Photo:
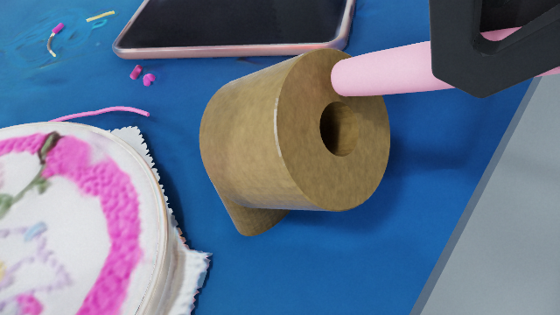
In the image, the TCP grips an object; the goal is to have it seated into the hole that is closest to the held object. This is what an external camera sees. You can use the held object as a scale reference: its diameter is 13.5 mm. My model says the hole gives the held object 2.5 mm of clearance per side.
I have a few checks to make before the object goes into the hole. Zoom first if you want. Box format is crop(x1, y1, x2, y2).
crop(250, 0, 490, 240)
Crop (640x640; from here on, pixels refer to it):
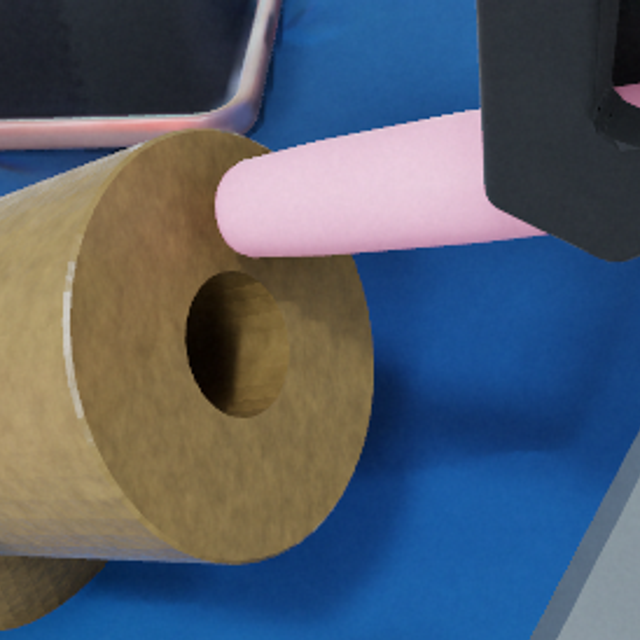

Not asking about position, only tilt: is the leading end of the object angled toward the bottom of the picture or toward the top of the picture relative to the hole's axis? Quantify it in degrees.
6° up

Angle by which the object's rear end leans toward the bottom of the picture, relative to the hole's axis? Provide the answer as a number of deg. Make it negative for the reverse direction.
6

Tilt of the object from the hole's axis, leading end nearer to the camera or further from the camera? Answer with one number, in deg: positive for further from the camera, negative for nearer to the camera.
-5

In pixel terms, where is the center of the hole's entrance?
(239, 344)

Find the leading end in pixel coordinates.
(242, 210)

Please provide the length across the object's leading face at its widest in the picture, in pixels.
97

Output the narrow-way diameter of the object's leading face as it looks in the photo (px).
58

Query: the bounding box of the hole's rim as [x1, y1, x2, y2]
[185, 270, 288, 418]

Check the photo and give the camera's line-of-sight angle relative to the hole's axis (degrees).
47

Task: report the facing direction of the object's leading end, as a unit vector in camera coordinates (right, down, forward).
[-0.70, -0.02, 0.71]

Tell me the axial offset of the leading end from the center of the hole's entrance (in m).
0.004

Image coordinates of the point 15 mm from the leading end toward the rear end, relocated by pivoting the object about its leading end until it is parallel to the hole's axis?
(339, 182)

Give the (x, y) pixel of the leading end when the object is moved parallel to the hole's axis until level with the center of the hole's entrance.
(220, 216)
